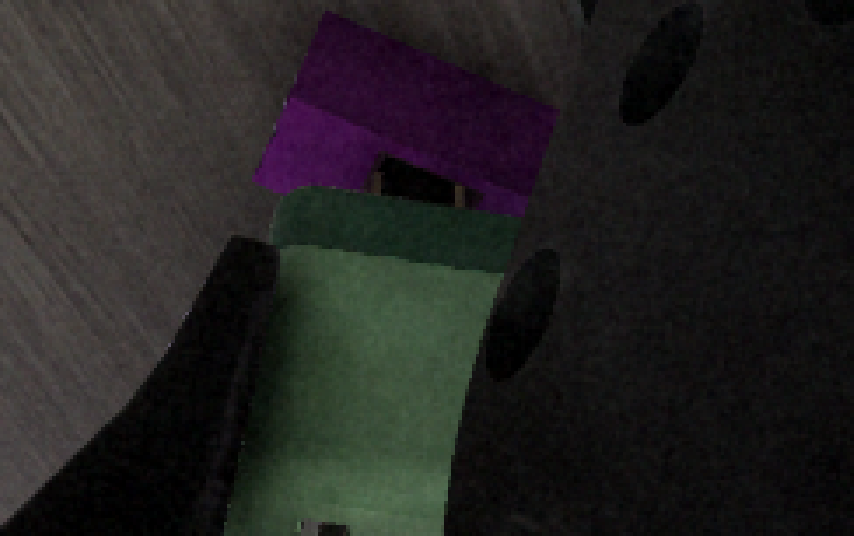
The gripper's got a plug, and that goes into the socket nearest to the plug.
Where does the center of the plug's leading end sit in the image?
(415, 190)

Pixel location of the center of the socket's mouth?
(422, 191)

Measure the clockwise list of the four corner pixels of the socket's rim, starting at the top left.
(386, 154), (477, 193), (457, 226), (368, 189)

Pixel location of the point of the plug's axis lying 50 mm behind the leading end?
(404, 476)

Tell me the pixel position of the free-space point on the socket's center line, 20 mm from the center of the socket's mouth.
(404, 279)

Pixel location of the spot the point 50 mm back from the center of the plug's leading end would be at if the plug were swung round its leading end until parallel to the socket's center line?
(354, 474)

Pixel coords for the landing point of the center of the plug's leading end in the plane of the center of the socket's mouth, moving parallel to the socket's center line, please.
(421, 163)

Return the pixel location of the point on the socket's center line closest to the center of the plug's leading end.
(416, 219)

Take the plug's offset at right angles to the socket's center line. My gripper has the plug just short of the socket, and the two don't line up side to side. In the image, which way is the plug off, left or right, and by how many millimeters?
Left, 1.1 mm

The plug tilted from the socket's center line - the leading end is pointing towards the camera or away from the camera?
away

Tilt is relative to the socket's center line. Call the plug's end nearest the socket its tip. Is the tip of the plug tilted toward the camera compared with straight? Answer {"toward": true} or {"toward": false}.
{"toward": false}

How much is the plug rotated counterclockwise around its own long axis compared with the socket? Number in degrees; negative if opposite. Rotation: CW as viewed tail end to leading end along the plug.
13

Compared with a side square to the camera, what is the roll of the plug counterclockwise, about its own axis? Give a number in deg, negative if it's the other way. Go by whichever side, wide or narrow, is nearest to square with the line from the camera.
-8

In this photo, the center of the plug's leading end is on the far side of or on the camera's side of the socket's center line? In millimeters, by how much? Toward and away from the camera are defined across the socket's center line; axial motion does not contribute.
camera's side, 5.7 mm

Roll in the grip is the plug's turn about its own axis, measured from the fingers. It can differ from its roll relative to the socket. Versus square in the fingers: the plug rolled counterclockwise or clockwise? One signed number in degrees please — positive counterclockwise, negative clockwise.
12
